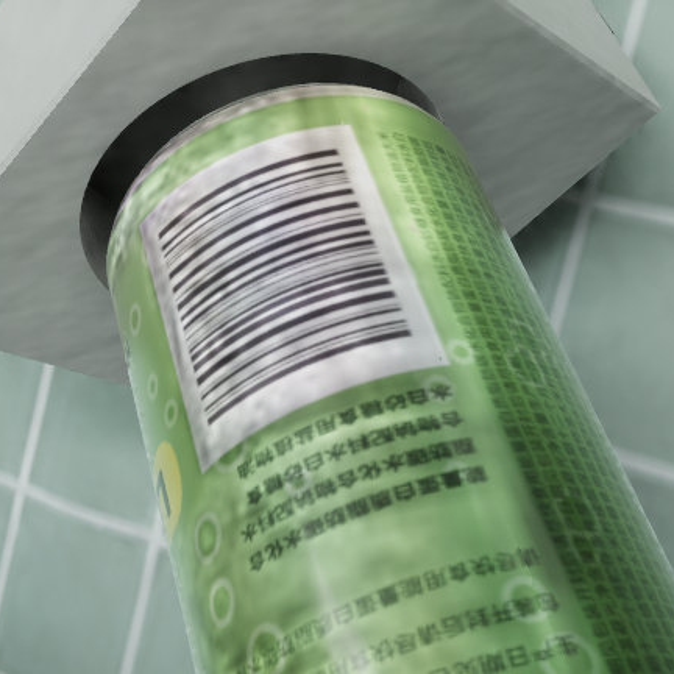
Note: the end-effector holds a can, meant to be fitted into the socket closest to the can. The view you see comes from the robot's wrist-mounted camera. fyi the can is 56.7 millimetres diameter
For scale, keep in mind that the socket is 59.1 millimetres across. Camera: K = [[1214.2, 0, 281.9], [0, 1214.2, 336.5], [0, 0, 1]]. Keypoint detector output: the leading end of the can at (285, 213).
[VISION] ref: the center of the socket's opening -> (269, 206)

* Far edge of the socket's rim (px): (307, 313)
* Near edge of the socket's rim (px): (221, 68)
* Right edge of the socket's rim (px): (449, 143)
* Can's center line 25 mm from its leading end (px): (330, 341)
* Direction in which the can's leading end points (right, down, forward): [-0.25, -0.78, 0.58]
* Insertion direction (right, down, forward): [-0.25, -0.77, 0.59]
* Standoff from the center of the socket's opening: 0.43 cm
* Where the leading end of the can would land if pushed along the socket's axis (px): (278, 193)
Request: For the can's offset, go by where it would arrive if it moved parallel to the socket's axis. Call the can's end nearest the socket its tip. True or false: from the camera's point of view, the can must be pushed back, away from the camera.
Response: True
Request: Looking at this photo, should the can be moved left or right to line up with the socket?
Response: It should be moved left.
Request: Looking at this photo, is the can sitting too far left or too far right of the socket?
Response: It's sitting too far right.
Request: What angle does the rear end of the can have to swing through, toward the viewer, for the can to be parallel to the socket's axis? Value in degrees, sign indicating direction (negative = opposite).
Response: +1
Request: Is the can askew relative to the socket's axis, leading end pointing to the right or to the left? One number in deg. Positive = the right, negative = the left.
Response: 0
